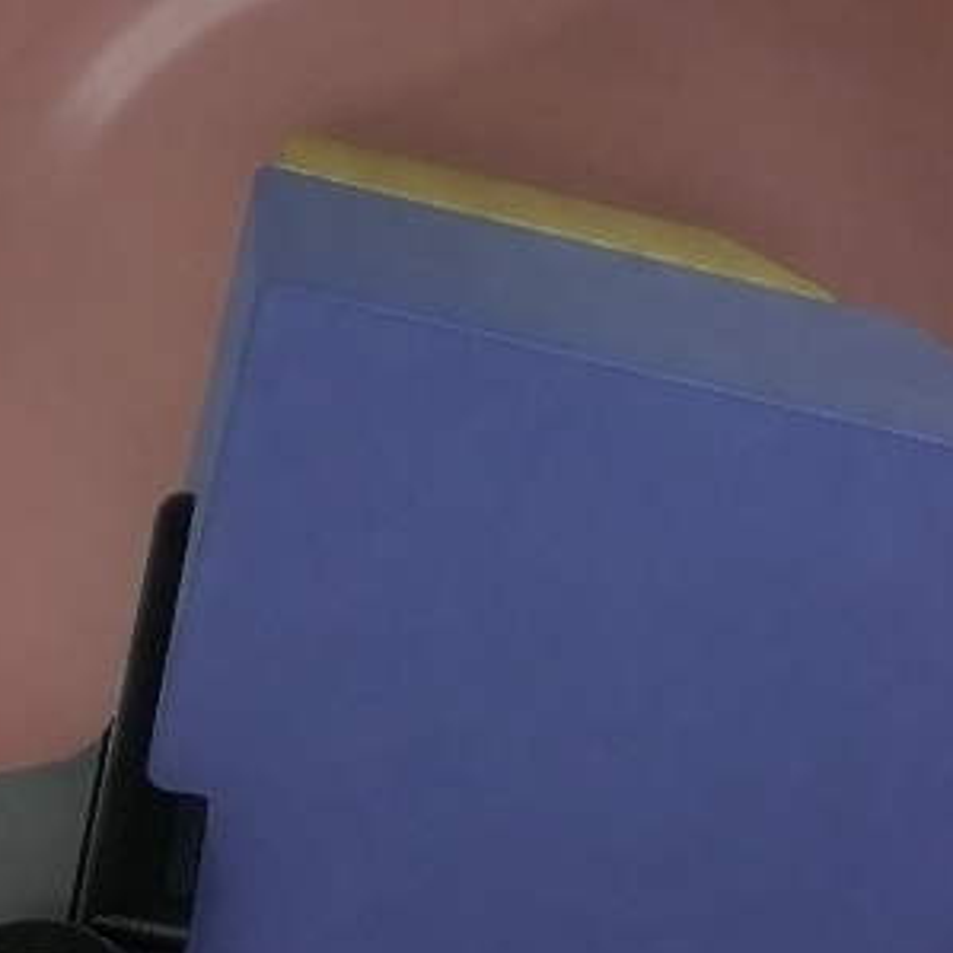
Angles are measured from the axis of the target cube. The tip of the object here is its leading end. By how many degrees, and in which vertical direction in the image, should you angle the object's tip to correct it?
2° down
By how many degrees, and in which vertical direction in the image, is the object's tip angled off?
2° up
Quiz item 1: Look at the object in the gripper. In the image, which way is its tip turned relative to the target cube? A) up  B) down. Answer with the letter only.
A
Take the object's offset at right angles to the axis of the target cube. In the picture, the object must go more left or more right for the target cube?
More right
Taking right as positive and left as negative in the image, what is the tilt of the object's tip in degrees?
-2°
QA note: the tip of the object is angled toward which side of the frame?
Left
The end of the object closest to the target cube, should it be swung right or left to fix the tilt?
It should be swung right.
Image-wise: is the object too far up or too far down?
Too far up
